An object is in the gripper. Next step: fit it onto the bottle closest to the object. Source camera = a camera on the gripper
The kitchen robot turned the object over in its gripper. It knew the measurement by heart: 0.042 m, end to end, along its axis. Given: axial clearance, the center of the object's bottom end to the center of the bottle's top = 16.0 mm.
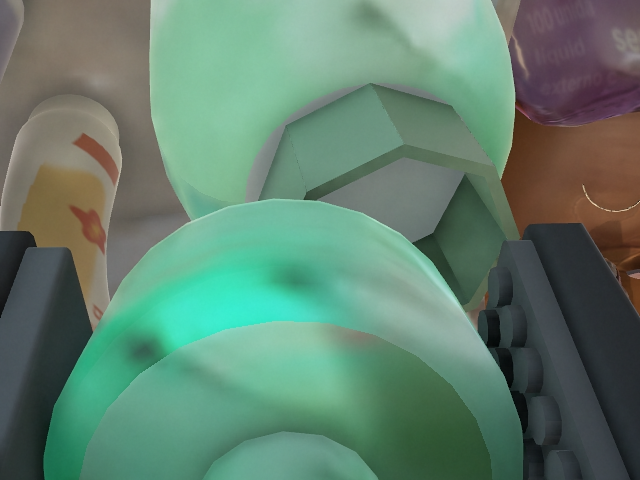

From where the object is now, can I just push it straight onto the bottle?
No. Tilt the object's tail end 20° to the far side, pivoting on its leading end. Move the object 14.6 mm right and 4.4 mm to the far side. Then guide it straight on.
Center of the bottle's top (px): (400, 254)
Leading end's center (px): (285, 377)
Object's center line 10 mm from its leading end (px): (287, 440)
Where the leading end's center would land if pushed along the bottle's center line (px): (263, 266)
